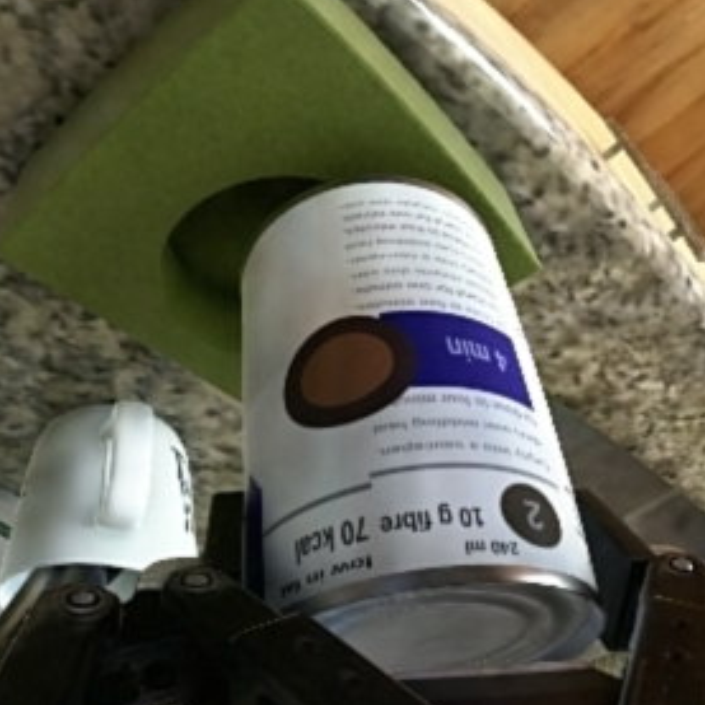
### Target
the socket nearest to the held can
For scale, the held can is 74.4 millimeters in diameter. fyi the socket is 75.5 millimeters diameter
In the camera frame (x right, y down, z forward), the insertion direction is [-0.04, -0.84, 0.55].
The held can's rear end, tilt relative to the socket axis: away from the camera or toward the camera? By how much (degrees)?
0°
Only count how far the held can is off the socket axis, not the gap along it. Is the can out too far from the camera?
No
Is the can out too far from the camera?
No
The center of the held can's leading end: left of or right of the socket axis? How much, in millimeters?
26.0 mm right
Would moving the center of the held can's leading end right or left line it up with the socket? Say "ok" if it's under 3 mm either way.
Left
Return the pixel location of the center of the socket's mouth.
(280, 277)
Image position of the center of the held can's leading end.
(369, 280)
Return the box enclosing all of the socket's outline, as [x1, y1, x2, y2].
[158, 176, 401, 359]
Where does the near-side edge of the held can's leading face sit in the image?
(358, 174)
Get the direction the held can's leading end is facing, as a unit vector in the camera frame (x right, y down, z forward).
[-0.02, -0.84, 0.55]
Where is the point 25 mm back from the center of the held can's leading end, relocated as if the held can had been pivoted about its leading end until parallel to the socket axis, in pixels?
(382, 343)
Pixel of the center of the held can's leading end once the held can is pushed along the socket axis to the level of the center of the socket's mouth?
(362, 249)
